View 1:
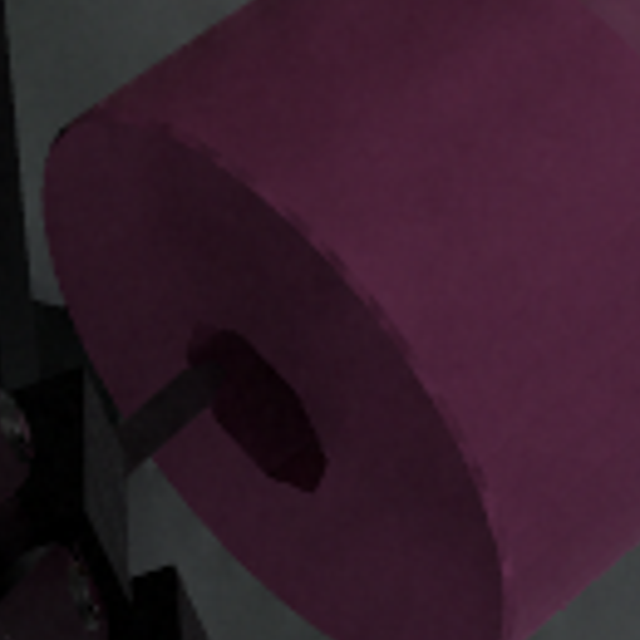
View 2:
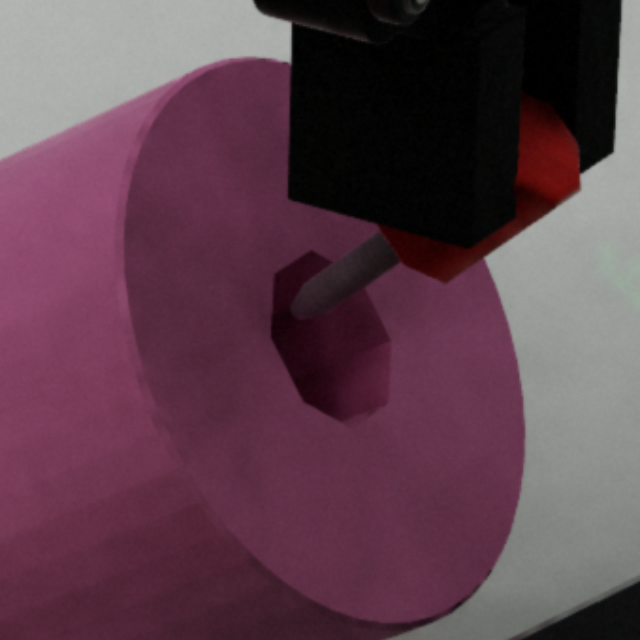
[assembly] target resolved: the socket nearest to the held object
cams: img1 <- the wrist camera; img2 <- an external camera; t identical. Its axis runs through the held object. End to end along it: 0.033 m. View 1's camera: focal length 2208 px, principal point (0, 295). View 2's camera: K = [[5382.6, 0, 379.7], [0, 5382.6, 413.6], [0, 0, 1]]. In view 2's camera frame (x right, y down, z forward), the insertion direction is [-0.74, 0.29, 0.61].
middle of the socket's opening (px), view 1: (254, 407)
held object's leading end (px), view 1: (220, 366)
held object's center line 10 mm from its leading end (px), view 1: (134, 440)
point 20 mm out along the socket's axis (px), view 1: (64, 550)
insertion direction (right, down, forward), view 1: [0.78, -0.54, 0.33]
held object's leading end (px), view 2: (295, 312)
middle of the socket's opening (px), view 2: (331, 338)
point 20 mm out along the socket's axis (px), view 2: (496, 271)
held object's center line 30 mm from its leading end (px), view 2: (515, 158)
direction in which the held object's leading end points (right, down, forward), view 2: [-0.64, 0.43, 0.64]
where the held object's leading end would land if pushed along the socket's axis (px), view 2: (268, 324)
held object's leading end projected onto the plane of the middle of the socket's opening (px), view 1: (252, 342)
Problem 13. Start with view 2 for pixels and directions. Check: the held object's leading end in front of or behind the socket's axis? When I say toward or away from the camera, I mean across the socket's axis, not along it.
in front
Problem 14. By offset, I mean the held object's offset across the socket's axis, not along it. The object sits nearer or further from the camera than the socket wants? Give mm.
Nearer, 7.9 mm.
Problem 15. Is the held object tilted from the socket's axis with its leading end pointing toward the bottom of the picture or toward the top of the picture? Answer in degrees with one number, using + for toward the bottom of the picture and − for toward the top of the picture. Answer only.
10
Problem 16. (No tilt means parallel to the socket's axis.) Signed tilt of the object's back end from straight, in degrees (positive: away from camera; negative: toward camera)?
-2°
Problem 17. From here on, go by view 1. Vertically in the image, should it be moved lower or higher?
Lower
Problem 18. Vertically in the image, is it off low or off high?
High
